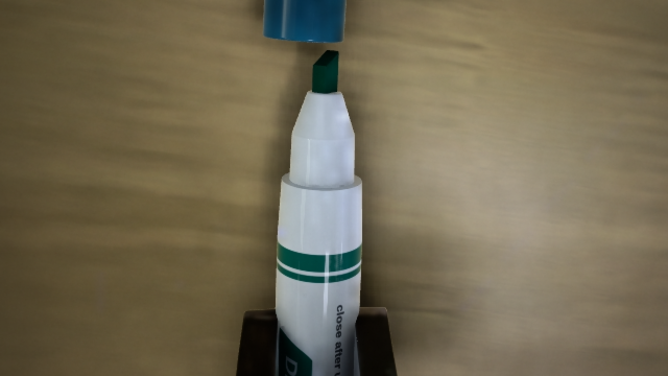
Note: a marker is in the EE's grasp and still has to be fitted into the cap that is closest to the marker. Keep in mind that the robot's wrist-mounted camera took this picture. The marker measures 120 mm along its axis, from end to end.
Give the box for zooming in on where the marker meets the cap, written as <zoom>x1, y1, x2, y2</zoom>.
<zoom>240, 0, 460, 220</zoom>
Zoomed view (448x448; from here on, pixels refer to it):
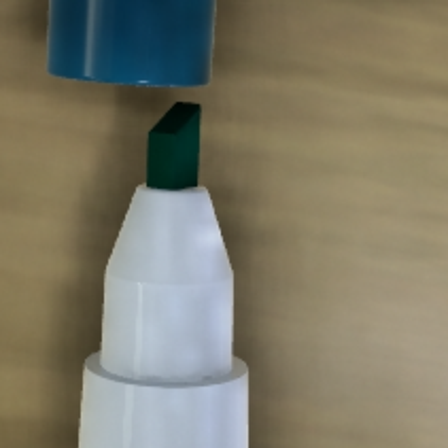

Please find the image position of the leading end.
(180,103)

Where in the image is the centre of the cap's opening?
(128,79)

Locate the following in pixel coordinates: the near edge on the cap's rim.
(126,84)

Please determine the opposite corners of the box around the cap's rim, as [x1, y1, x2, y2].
[56, 73, 200, 86]

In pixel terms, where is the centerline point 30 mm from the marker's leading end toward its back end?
(169,416)

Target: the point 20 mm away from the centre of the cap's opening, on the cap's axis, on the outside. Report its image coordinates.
(116,298)

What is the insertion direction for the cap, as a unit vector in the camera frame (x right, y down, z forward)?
[0.07, -0.96, -0.28]

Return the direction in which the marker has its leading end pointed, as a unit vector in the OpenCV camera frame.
[0.04, -0.96, -0.28]

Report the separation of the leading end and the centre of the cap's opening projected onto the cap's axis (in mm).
1.8 mm

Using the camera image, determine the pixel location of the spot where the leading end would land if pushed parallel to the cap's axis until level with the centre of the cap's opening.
(181,82)

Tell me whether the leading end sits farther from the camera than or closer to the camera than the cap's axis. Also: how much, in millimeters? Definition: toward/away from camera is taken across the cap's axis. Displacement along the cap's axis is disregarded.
Can't tell exactly from this view: probably between 10.0 mm closer and 4.0 mm farther. I'd look again from closer, or from another side.

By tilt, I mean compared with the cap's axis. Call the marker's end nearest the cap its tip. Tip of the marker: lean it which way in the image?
Right
